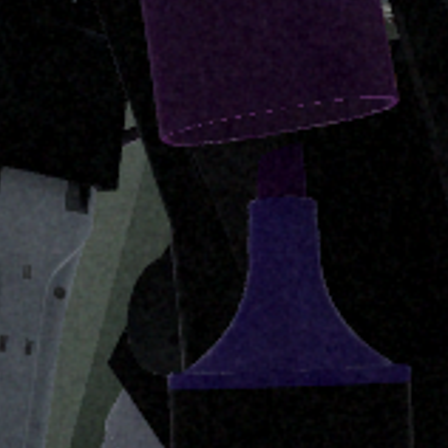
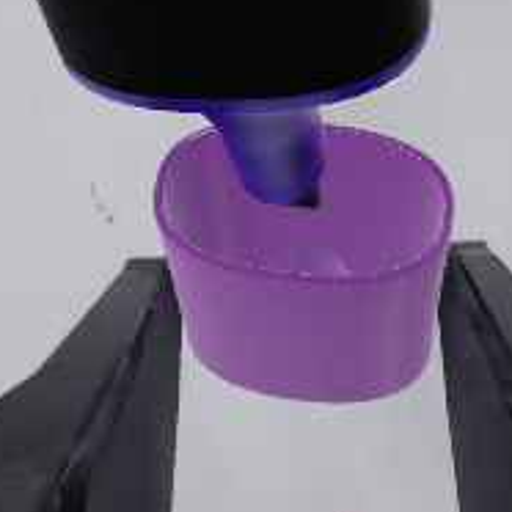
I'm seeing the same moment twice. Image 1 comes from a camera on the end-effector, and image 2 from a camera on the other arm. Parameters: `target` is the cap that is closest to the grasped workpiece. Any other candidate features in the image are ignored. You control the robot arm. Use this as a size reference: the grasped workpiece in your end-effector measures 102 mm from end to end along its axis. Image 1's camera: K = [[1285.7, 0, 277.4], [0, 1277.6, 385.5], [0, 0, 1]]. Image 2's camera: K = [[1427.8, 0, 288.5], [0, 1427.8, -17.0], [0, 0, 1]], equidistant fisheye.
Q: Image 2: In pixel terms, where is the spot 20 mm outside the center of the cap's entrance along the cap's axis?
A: (296, 71)
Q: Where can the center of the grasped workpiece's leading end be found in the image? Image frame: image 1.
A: (280, 143)
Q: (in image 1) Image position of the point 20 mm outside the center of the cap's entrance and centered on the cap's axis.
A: (307, 297)
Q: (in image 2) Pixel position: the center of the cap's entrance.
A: (302, 198)
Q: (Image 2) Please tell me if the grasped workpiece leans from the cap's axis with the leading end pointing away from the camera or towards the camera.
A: towards
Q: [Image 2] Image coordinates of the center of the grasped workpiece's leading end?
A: (294, 204)
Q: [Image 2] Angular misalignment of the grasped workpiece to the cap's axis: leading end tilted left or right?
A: right
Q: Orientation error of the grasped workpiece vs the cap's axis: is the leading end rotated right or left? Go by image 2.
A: right
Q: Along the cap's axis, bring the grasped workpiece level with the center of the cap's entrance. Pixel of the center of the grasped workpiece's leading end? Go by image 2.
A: (295, 216)
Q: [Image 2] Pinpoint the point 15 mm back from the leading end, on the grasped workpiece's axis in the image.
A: (267, 105)
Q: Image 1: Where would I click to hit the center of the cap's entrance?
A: (279, 121)
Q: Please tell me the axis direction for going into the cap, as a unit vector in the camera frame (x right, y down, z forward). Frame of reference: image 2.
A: [0.03, 0.61, 0.79]
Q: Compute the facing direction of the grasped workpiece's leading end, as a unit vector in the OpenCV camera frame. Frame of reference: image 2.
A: [0.15, 0.64, 0.75]
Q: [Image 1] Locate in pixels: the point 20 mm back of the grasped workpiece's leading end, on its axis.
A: (287, 318)
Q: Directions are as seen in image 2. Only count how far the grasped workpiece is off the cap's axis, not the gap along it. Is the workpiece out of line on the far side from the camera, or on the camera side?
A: On the camera side, 1.8 mm.
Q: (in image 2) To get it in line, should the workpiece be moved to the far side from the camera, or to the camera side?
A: To the far side from the camera, 1.8 mm.
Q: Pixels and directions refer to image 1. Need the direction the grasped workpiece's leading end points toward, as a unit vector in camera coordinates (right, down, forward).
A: [-0.04, -1.00, -0.02]
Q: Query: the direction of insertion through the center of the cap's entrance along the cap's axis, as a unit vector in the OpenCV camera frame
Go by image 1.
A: [-0.16, -0.99, -0.04]
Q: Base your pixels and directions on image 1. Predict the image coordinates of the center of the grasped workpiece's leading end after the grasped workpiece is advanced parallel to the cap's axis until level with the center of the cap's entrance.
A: (277, 124)
